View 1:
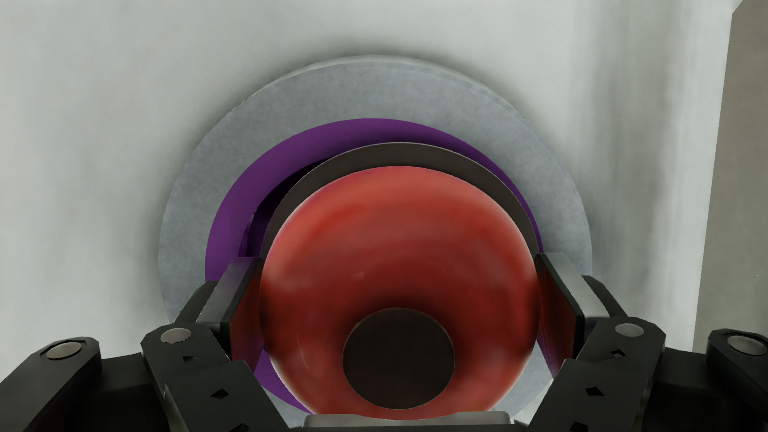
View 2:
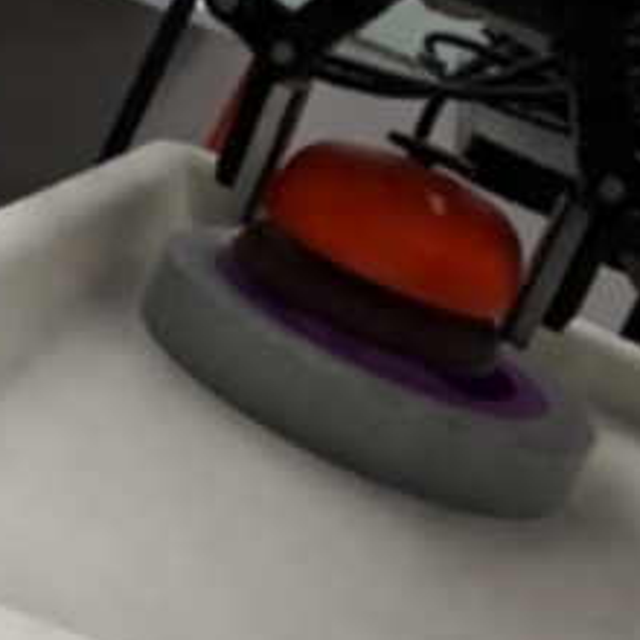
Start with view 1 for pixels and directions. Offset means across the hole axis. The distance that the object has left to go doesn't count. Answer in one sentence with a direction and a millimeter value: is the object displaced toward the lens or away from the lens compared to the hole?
It is displaced 4 mm toward the lens.
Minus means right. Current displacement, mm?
-7 mm
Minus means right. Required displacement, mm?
7 mm
